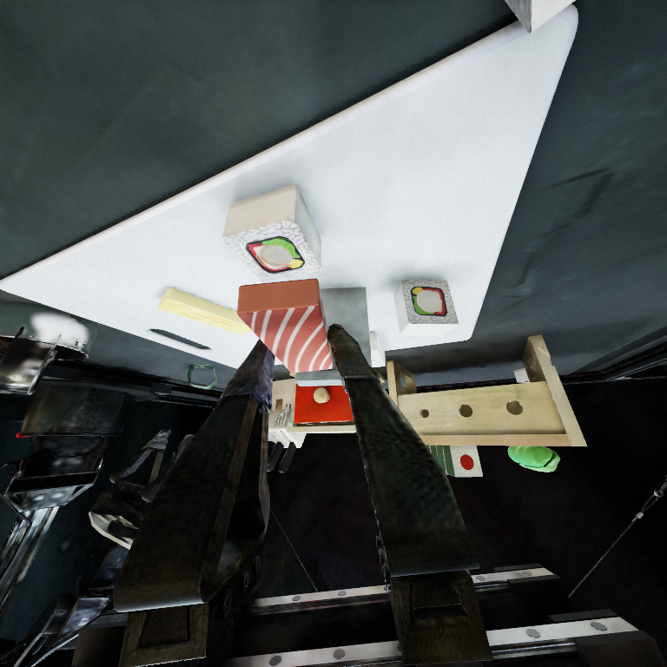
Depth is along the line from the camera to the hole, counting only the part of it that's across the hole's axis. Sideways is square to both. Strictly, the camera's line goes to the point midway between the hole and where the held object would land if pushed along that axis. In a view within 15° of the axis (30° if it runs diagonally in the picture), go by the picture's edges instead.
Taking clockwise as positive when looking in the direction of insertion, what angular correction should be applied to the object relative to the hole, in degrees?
5°
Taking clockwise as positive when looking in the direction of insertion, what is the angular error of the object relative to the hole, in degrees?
-5°
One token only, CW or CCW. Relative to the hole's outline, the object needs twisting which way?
CW
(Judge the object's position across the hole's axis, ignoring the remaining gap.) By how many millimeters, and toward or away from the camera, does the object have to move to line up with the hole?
4.1 mm away from the camera.
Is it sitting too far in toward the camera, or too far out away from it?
Too far in toward the camera
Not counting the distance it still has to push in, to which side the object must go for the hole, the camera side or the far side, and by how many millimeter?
To the far side, 4.1 mm.
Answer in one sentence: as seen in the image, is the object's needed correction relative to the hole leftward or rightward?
Its needed correction is rightward.
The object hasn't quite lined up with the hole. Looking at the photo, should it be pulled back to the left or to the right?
It should be pulled back to the right.
